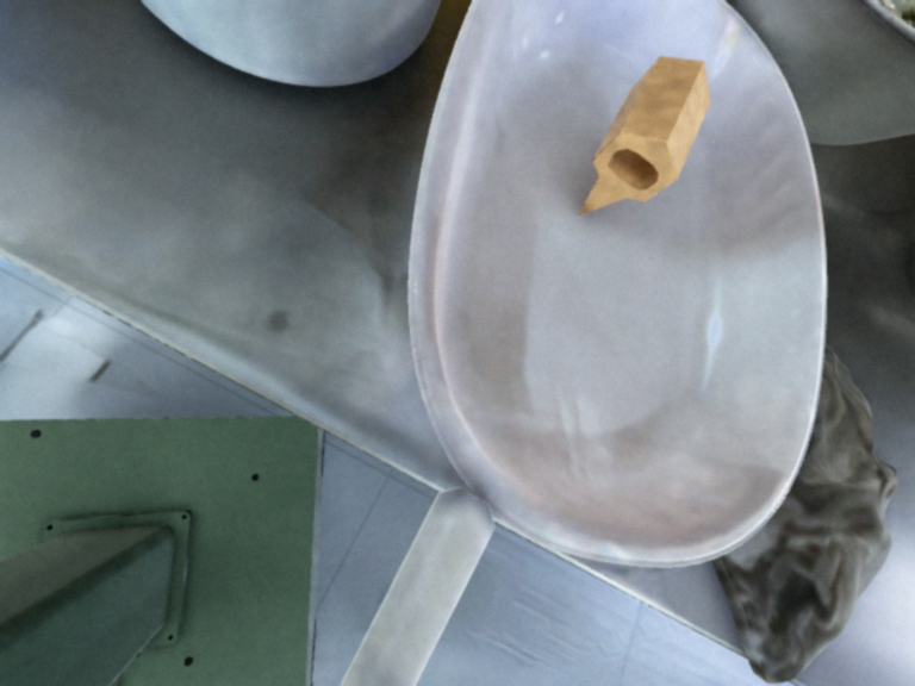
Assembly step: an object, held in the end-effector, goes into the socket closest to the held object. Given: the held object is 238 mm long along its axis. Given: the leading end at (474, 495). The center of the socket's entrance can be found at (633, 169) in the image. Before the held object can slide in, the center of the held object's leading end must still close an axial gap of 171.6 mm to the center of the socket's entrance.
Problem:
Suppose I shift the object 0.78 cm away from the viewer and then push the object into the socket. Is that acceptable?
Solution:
Yes. It's already straight, so go ahead.
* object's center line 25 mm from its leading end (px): (436, 567)
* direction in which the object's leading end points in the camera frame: [0.49, -0.82, 0.28]
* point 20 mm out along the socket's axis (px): (619, 198)
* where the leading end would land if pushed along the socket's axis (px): (639, 157)
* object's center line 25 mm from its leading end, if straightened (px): (438, 568)
